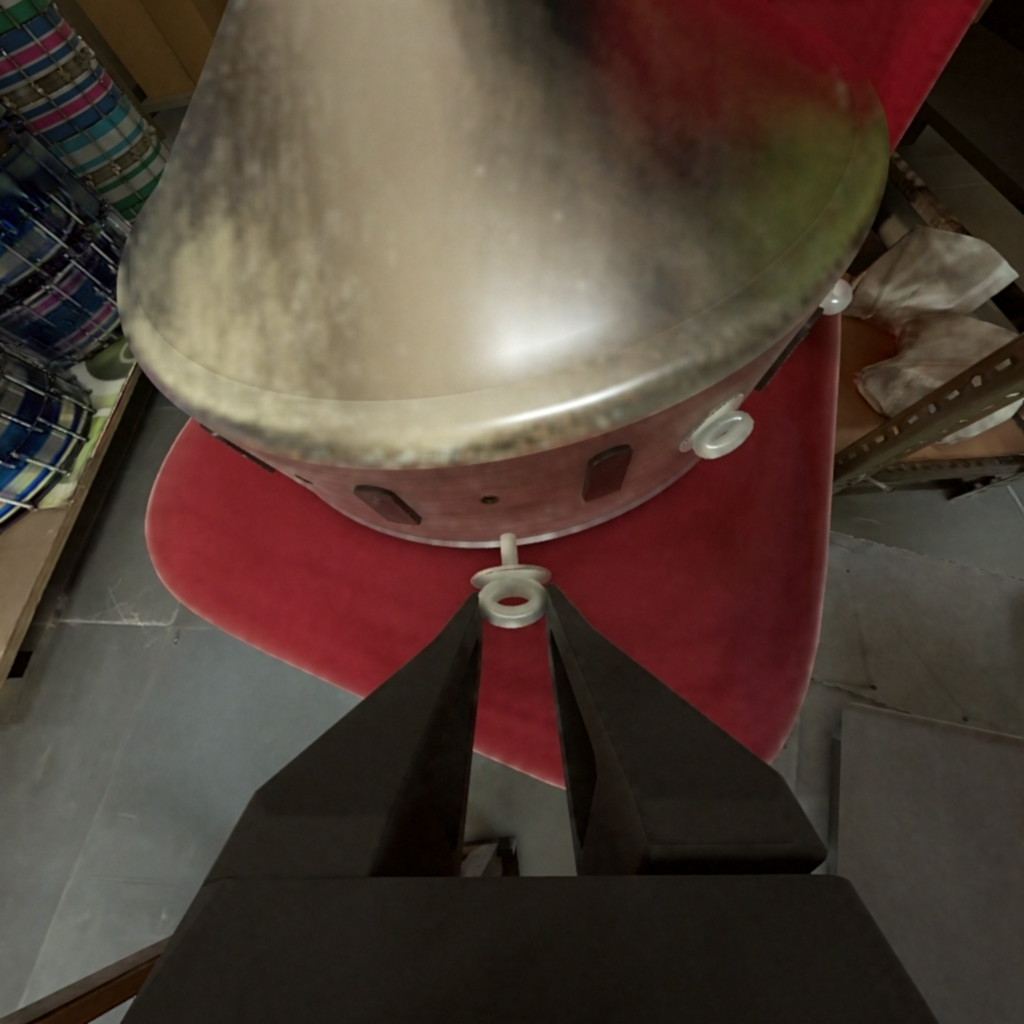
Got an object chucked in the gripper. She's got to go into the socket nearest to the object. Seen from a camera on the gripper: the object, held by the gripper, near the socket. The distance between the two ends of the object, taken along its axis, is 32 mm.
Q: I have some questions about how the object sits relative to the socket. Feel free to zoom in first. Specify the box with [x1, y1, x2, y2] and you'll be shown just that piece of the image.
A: [420, 470, 590, 640]
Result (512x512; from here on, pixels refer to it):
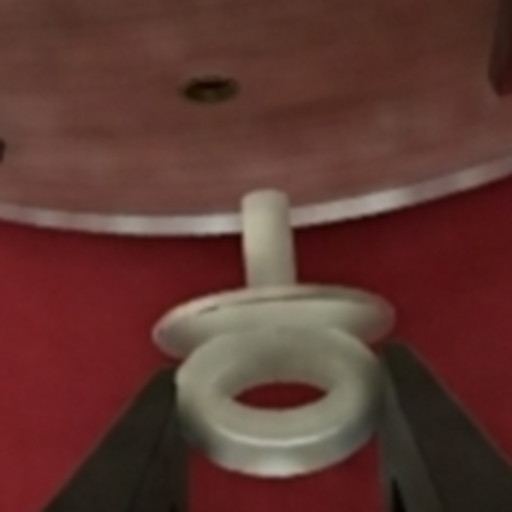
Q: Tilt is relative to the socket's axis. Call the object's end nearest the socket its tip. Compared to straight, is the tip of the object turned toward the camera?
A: No
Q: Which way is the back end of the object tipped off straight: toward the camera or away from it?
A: The back end is tipped toward the camera.
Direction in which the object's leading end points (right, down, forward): [-0.08, -0.89, 0.45]
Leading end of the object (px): (265, 199)
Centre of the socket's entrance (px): (209, 92)
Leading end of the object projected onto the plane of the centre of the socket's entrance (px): (257, 90)
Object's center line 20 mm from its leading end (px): (278, 364)
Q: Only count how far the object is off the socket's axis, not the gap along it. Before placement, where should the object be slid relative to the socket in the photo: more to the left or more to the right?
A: It should be slid more to the left.
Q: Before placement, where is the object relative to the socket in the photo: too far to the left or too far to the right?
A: It's too far to the right.
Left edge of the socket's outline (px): (184, 93)
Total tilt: 5 degrees
